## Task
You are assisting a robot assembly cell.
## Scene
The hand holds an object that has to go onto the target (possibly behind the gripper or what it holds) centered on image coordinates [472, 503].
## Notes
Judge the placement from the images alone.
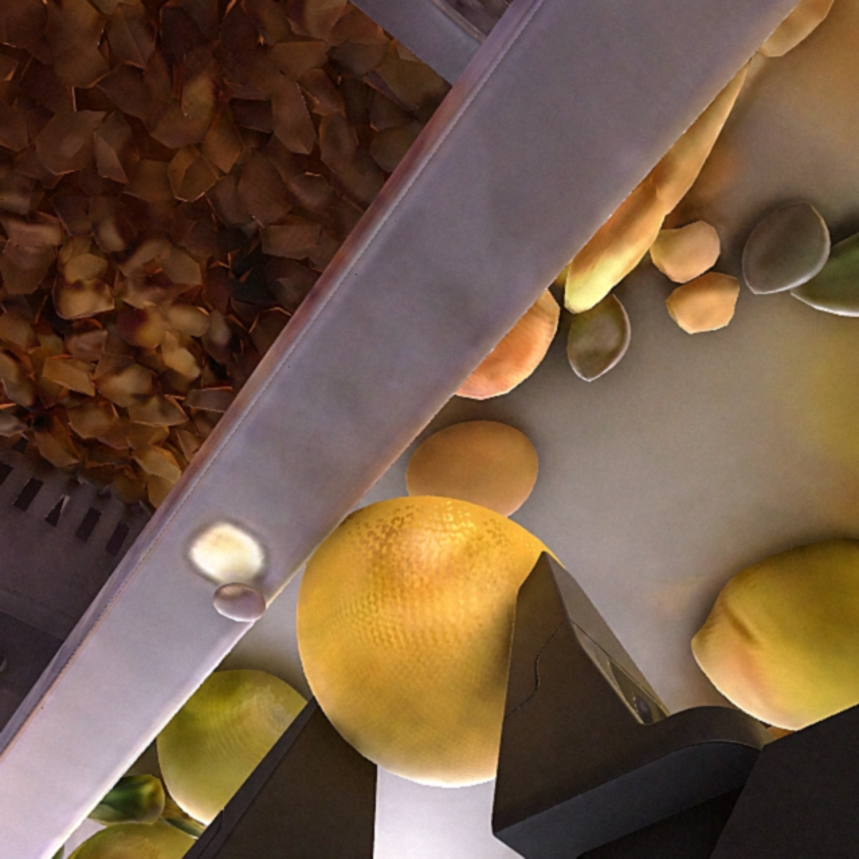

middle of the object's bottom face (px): [437, 624]
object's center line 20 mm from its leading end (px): [427, 696]
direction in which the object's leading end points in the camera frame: [0.11, -0.46, 0.88]
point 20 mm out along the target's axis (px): [474, 561]
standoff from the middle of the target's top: 34.7 mm
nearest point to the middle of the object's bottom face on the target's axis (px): [475, 611]
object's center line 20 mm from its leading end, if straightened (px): [436, 705]
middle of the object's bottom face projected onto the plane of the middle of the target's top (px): [440, 515]

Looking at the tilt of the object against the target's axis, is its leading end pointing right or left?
right

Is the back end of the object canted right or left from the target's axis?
left

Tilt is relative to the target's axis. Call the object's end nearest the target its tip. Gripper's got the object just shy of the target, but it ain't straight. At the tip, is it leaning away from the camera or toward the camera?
Away

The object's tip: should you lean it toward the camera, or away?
toward

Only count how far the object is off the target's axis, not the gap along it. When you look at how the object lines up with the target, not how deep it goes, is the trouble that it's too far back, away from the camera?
Yes

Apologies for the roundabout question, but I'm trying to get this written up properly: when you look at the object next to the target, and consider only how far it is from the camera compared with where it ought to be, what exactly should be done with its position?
Move it closer to the camera
